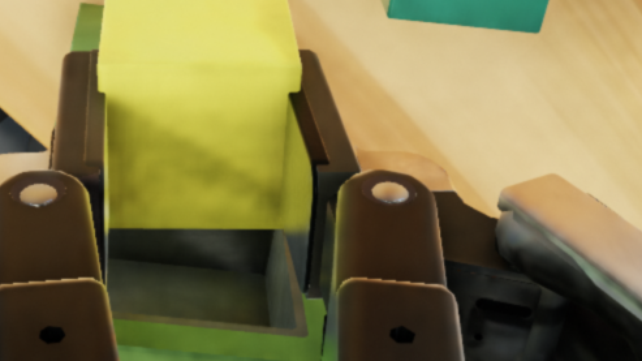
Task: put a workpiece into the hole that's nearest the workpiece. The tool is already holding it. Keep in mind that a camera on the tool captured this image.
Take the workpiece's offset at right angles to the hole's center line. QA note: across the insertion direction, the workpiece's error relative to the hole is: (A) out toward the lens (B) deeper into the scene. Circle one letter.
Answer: B
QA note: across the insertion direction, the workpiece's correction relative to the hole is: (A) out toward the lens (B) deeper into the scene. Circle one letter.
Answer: A
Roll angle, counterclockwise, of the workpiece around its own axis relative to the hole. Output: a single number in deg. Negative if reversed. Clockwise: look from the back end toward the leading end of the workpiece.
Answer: 1
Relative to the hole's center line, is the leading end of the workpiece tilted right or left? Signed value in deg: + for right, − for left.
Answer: 6
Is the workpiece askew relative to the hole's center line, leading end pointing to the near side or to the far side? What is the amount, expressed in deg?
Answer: 4° to the far side
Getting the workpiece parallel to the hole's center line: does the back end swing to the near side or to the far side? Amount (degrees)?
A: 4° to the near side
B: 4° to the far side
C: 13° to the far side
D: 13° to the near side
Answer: B
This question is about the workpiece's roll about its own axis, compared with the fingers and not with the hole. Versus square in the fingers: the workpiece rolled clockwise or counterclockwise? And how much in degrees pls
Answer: 0°
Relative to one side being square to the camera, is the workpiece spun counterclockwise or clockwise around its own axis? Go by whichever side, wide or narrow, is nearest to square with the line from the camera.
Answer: Counterclockwise
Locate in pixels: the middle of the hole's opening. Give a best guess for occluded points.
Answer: [184, 253]
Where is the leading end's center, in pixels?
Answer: [193, 178]
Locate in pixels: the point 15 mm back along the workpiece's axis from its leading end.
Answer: [195, 101]
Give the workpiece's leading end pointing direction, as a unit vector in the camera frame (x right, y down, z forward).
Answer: [-0.02, 0.81, 0.58]
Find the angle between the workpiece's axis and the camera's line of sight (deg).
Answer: 55
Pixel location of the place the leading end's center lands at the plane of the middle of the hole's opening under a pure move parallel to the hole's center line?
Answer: [187, 217]
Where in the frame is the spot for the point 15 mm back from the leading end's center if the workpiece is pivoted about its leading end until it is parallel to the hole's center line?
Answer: [206, 99]
